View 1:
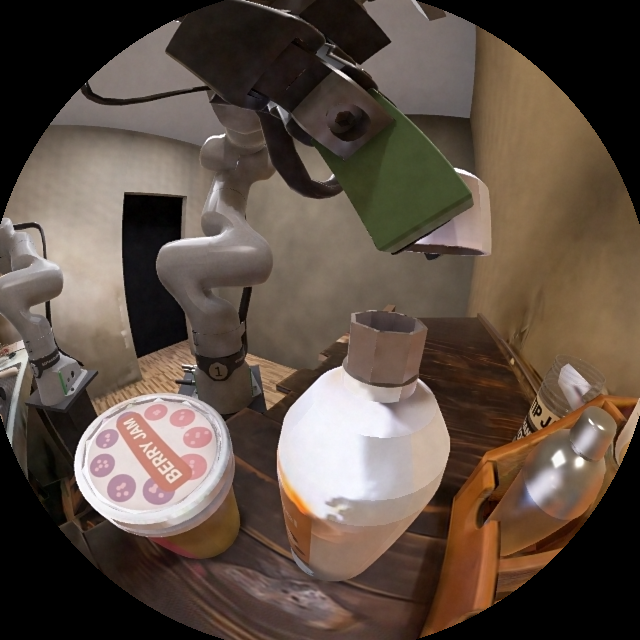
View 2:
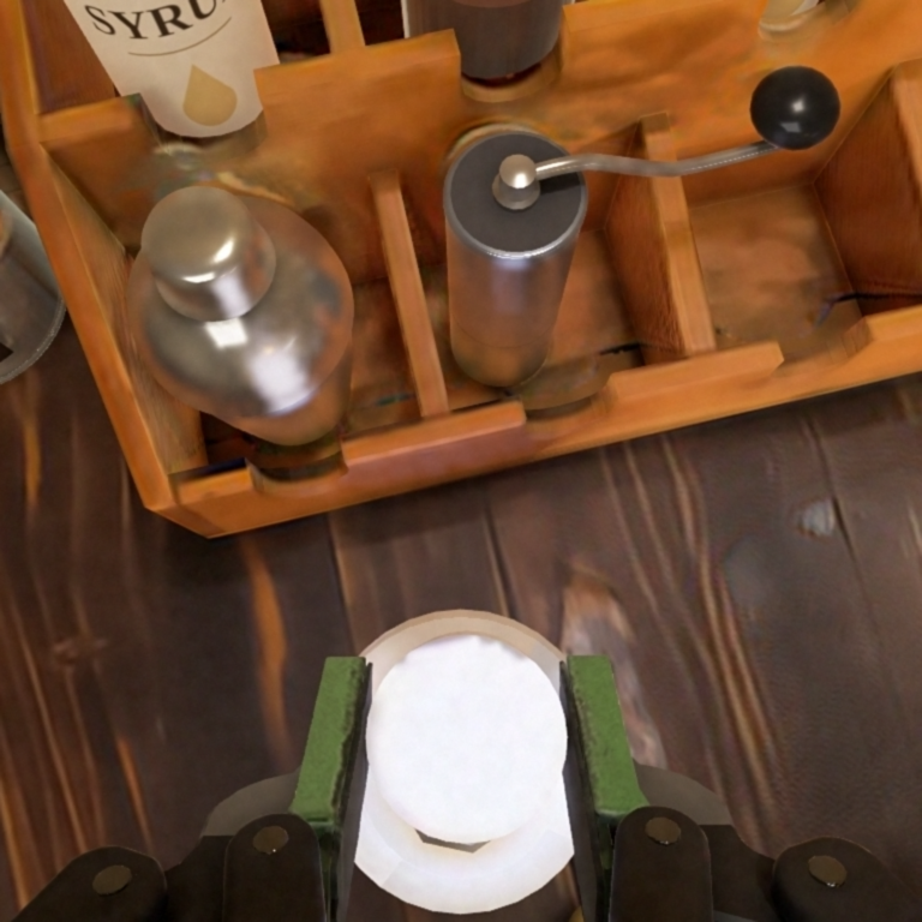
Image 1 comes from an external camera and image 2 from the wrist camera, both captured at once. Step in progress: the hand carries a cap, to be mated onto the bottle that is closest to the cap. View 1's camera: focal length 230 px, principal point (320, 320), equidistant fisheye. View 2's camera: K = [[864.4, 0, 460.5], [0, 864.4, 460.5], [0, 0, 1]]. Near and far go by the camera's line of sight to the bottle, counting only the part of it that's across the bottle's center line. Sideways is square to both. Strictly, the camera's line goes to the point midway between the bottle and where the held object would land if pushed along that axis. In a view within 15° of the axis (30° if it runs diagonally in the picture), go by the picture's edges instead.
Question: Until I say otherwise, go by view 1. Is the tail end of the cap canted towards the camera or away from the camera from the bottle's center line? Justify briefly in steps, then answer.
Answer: If it were straight, the cap would be seen about 93° from end-on
It's seen about 95° from end-on
Its tail end leans 95 - 93 = 2° away from the camera, so its leading end points towards the camera
Final answer: Away
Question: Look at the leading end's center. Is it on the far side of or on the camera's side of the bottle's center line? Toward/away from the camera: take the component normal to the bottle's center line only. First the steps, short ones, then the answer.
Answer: Leading end at (436, 250), bottle at (388, 320)
Gap along the axis ≈ 25.2 mm
Pushed straight on, it lands at (425, 331)
Its miss has a component of 5.0 px towards the camera
Scale that way ≈ 0.86 px/mm
Offset = 5.0 / 0.86 = 5.8 mm
Final answer: Camera's side
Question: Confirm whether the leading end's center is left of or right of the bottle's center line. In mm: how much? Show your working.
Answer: Leading end at (436, 250), bottle at (388, 320)
Gap along the axis ≈ 25.2 mm
Pushed straight on, it lands at (425, 331)
Its miss has a component of 38.4 px right
Scale that way ≈ 2.99 px/mm
Offset = 38.4 / 2.99 = 12.8 mm
Final answer: Right, 12.8 mm
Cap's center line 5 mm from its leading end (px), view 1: (436, 233)
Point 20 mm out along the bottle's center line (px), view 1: (394, 261)
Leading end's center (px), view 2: (467, 721)
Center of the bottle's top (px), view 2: (459, 783)
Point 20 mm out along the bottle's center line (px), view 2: (459, 797)
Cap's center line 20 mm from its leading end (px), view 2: (465, 738)
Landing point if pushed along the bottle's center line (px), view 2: (467, 714)
